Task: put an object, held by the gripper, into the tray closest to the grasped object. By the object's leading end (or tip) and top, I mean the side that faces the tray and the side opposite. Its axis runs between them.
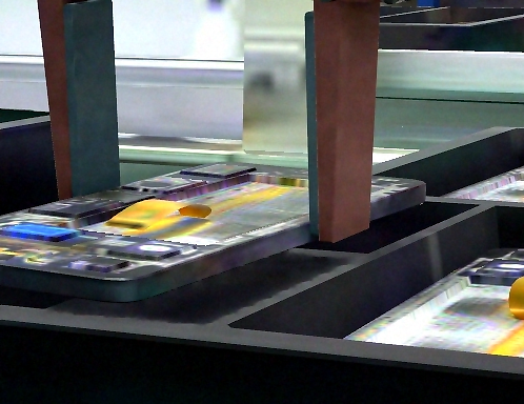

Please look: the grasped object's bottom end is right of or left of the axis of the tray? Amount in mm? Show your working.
Leading end at (182, 231), tray at (214, 244)
Gap along the axis ≈ 4.5 mm
Pushed straight in, it lands at (182, 247)
Its miss has a component of 32.3 px left
Scale that way ≈ 3.66 px/mm
Offset = 32.3 / 3.66 = 8.8 mm
=> left, 8.8 mm

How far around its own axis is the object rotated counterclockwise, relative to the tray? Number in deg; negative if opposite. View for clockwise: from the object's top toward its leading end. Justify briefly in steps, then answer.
Across its leading end, its midline runs from (70, 217) to (301, 246)
Matched to the tray, that would run from (66, 219) to (305, 244)
So it's rolled about 3° clockwise
=> -3

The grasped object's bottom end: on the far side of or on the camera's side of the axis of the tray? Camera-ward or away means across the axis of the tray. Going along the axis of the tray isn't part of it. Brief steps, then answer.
Leading end at (182, 231), tray at (214, 244)
Gap along the axis ≈ 4.5 mm
Pushed straight in, it lands at (182, 247)
Its miss has a component of 2.2 px towards the camera
Scale that way ≈ 0.69 px/mm
Offset = 2.2 / 0.69 = 3.2 mm
=> camera's side

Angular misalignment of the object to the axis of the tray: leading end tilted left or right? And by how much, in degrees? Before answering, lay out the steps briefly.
Leading end at (182, 231)
10 mm back along its center line: (181, 195)
If it were straight, that would be at (181, 195)
The difference has a component of 0.8 px right
At about 3.69 px/mm, that's 0.8 / 3.69 = 0.2 mm
Its top leans asin(0.2 / 10) = 1° that way, so its leading end points left
=> left, 1 deg

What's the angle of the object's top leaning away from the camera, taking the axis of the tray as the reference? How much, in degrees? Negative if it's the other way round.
-1

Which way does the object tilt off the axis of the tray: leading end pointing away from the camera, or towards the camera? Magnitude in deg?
away, 1 deg

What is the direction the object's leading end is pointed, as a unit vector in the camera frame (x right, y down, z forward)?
[0.00, 0.98, 0.18]
